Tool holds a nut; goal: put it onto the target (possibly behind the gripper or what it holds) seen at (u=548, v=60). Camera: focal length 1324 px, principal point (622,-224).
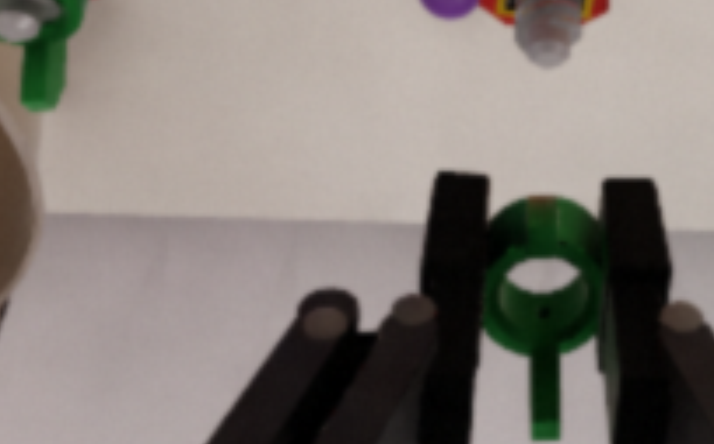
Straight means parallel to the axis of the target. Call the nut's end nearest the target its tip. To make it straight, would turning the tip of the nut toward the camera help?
Yes
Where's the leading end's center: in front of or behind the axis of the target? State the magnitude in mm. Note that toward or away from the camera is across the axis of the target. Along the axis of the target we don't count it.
1.9 mm behind
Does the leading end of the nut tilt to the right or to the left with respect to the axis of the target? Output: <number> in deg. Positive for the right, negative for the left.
-2
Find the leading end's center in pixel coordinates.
(542,250)
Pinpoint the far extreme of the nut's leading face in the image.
(541,305)
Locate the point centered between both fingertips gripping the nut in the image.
(543,235)
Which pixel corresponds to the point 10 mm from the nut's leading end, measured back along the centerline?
(543,296)
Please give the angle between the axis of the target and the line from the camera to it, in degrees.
51
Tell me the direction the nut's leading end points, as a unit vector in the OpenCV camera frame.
[-0.07, -0.26, 0.96]
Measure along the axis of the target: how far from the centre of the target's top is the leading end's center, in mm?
31.5 mm
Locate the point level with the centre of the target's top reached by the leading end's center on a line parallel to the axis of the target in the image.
(546,68)
